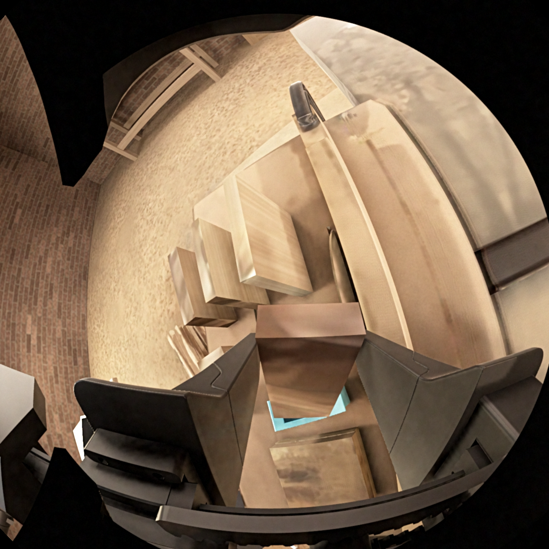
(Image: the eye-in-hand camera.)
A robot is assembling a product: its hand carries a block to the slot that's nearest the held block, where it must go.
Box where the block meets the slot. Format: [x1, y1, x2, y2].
[170, 240, 430, 500]
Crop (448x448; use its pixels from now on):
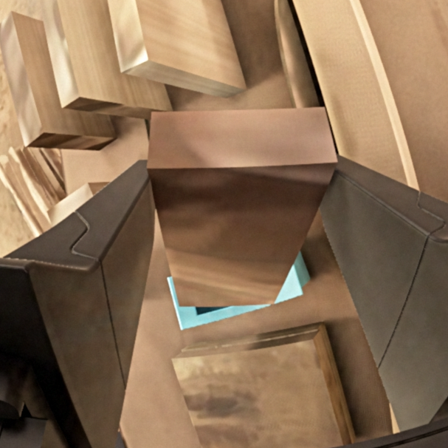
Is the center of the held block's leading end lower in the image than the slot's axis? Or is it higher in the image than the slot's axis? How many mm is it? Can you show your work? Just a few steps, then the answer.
Leading end at [226, 289], slot at [232, 291]
Gap along the axis ≈ 33.3 mm
Pushed straight in, it lands at [225, 289]
Its miss has a component of 1.6 px toward the top of the picture
Scale that way ≈ 1.84 px/mm
Offset = 1.6 / 1.84 = 0.9 mm
So: 0.9 mm higher
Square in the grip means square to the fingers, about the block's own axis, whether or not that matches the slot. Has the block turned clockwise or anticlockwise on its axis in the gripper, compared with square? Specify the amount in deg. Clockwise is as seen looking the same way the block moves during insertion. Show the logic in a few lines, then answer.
Across its leading end, its midline runs from [179, 290] to [272, 287]
Square in the fingers, that would run from [179, 291] to [272, 286]
So it's rolled about 2° clockwise
So: 2 degrees clockwise
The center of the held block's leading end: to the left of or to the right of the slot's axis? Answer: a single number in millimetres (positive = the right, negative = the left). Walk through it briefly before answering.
Leading end at [226, 289], slot at [232, 291]
Gap along the axis ≈ 33.3 mm
Pushed straight in, it lands at [225, 289]
Its miss has a component of 6.7 px to the left
Scale that way ≈ 1.92 px/mm
Offset = 6.7 / 1.92 = 3.5 mm
So: -3.5
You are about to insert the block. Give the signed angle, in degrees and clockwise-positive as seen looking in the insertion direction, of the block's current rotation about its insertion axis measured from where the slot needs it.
+15°
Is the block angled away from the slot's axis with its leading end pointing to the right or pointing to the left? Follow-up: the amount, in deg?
1 degree left
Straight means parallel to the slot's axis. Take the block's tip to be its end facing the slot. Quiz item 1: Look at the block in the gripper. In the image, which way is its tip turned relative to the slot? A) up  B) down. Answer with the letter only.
B
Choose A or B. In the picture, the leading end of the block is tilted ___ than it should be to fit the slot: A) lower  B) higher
A
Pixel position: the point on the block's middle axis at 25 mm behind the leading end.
[228, 272]
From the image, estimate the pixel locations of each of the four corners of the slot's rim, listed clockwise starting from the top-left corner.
[188, 286], [266, 264], [276, 293], [196, 316]
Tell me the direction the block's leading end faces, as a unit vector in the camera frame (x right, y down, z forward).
[0.06, 0.72, 0.69]
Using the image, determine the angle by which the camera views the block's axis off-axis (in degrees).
17
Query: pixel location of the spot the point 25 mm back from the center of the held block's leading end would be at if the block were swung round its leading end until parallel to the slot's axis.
[227, 290]
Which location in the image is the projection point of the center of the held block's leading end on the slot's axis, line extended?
[234, 291]
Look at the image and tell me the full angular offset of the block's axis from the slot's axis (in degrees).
17
